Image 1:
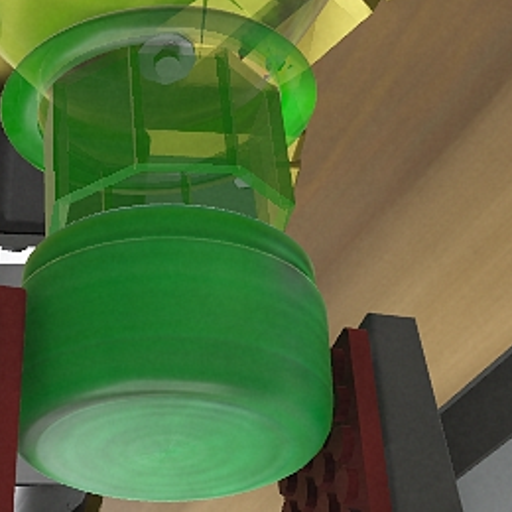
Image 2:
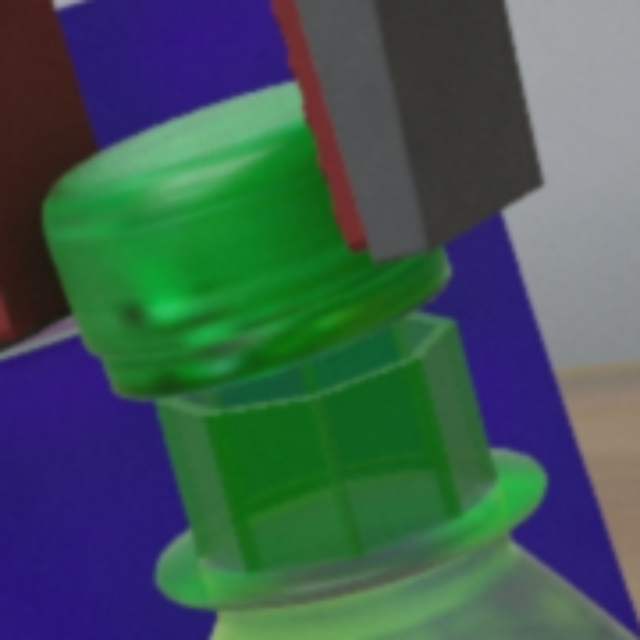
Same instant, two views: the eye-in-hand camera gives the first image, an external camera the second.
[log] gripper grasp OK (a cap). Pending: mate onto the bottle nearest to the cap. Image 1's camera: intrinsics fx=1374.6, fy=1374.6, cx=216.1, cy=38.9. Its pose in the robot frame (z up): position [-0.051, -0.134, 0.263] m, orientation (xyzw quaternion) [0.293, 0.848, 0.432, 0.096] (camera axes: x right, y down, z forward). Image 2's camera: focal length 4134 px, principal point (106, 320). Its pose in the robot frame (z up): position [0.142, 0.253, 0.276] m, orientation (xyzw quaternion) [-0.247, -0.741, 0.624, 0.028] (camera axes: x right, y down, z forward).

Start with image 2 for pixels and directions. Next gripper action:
Tilt the cap's tail end 4° to the right and 2° toward the viewer, pivoting on its leading end. Move the cap 1.1 mm to the right and 3.4 mm away from the viewer. Then slide it straight on.
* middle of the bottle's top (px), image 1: (169, 228)
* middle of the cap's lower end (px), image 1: (169, 279)
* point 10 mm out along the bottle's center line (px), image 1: (177, 323)
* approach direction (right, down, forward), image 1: [-0.09, -0.79, 0.61]
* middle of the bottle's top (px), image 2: (304, 361)
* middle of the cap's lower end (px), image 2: (282, 332)
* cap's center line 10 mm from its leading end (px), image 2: (240, 213)
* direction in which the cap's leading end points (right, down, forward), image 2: [0.33, 0.92, 0.18]
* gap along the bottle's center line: 3.5 mm
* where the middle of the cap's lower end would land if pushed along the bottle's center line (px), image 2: (294, 375)
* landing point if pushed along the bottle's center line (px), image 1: (166, 247)
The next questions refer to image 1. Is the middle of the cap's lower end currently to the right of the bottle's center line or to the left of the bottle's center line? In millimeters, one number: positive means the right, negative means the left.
-0.4
